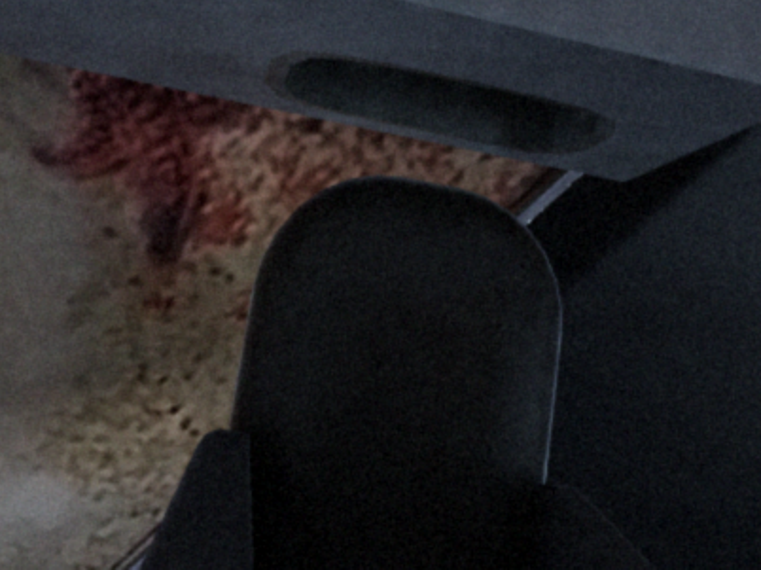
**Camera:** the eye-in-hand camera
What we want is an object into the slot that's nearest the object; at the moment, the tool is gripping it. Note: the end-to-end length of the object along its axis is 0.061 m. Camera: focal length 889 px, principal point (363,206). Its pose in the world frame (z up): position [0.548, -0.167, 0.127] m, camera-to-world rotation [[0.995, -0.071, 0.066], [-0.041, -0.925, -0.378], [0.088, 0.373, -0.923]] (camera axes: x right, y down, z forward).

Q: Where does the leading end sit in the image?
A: (424,186)
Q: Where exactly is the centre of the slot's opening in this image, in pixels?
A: (440,107)
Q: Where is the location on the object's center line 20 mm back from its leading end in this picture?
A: (394,399)
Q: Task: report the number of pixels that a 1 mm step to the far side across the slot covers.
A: 3.4
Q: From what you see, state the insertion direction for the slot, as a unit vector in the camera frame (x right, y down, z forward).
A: [0.15, -0.96, 0.22]
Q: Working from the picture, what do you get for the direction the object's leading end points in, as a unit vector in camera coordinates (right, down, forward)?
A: [0.15, -0.97, 0.19]
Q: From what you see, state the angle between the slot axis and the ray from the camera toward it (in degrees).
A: 70.2 deg
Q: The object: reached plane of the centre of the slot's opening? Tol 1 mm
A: no
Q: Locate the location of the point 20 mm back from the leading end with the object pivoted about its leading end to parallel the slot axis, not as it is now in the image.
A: (396,399)
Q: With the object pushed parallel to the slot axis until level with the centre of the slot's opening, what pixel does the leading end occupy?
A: (436,99)
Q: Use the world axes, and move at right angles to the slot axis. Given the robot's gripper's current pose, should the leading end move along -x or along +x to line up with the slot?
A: +x
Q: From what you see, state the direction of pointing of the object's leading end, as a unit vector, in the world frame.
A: [0.23, 0.82, -0.52]
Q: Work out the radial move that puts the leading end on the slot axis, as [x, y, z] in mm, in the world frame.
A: [0.6, -1.2, -1.5]
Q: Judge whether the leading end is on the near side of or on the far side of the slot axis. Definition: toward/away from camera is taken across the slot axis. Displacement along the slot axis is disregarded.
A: near side
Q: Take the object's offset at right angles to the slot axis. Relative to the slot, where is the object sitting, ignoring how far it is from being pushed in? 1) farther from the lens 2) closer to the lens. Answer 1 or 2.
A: 2
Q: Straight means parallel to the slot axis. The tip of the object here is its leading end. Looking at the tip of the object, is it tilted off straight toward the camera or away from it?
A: Toward
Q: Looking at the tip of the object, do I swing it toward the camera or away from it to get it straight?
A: Away
